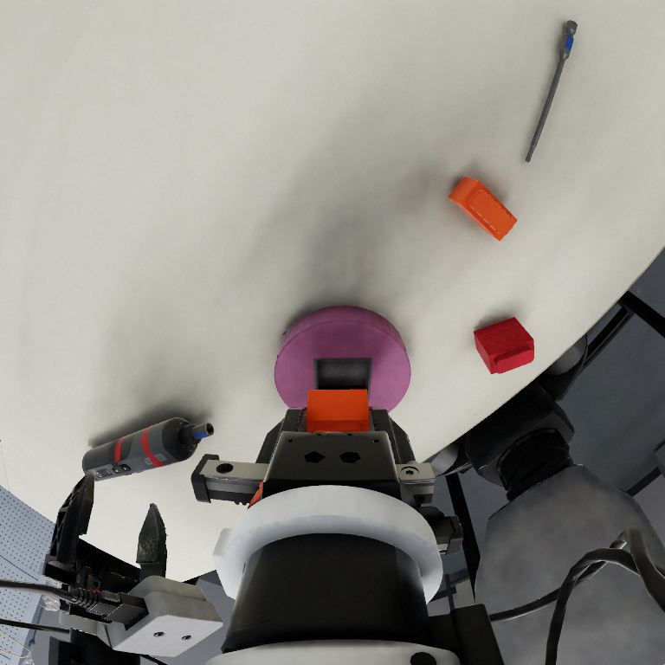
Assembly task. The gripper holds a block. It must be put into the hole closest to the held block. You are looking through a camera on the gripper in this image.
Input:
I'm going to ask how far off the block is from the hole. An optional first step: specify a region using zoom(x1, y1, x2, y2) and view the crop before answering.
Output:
zoom(270, 330, 410, 470)
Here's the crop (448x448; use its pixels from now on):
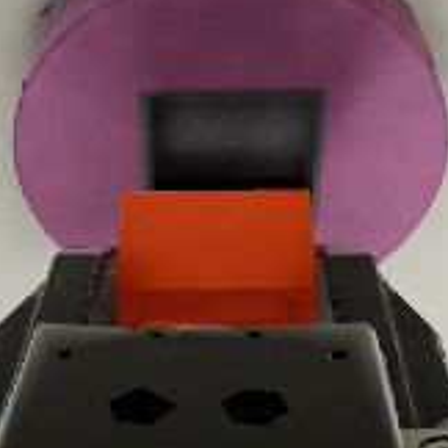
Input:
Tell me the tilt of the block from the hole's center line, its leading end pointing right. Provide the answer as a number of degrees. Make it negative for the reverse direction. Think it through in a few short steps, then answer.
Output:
Leading end at [216, 247]
10 mm back along its center line: [216, 293]
If it were straight, that would be at [216, 287]
The difference has a component of 0.4 px left
At about 5.91 px/mm, that's 0.4 / 5.91 = 0.1 mm
Its tail end leans asin(0.1 / 10) = 1° that way, so its leading end points right
Final answer: 1
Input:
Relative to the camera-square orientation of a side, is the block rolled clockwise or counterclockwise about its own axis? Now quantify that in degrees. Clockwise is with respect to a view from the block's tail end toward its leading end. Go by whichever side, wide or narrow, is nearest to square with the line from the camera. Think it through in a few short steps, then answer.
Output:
Across its leading end, its midline runs from [127, 247] to [304, 246]
Square to the camera, that would run from [127, 247] to [304, 246]
So it's rolled about 0°
Final answer: 0 deg
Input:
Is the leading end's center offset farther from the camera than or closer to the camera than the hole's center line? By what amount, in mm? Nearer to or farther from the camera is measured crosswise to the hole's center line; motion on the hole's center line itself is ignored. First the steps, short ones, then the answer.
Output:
Leading end at [216, 247], hole at [232, 163]
Gap along the axis ≈ 24.1 mm
Pushed straight in, it lands at [215, 161]
Its miss has a component of 2.0 px closer to the camera
Scale that way ≈ 4.01 px/mm
Offset = 2.0 / 4.01 = 0.5 mm
Final answer: closer, 0.5 mm
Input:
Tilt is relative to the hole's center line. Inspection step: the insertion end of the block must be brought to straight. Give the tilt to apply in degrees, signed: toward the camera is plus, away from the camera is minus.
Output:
-9°
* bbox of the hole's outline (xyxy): [145, 94, 318, 224]
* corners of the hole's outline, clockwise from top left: [145, 96], [318, 94], [310, 223], [152, 224]
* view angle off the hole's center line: 39 deg
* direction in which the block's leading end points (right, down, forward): [0.01, -0.64, 0.77]
